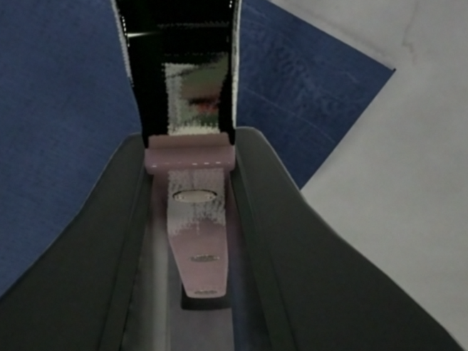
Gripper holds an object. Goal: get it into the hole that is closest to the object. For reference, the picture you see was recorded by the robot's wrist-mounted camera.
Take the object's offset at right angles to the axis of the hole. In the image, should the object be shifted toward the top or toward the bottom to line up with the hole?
Toward the bottom

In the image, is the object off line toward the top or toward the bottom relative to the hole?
Toward the top

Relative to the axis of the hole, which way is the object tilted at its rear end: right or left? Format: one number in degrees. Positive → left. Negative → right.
+1

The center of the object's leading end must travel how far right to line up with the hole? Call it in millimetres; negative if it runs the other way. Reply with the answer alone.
+0.2

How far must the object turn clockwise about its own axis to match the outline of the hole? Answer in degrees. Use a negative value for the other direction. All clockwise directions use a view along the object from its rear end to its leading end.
-1

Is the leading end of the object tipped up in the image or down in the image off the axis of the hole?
Up

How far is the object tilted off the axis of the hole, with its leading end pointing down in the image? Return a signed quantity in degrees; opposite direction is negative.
-6
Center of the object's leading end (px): [206, 285]
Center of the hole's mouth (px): [206, 288]
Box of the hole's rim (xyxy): [179, 266, 235, 311]
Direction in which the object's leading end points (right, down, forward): [0.02, 0.40, 0.92]
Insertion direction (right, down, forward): [0.01, 0.49, 0.87]
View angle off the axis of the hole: 15 deg
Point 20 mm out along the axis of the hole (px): [206, 269]

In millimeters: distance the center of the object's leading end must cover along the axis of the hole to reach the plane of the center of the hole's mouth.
Unclear from nearly end-on: roughly 0 to 6 mm. A look from the side would help.
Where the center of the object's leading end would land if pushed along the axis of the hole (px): [206, 286]
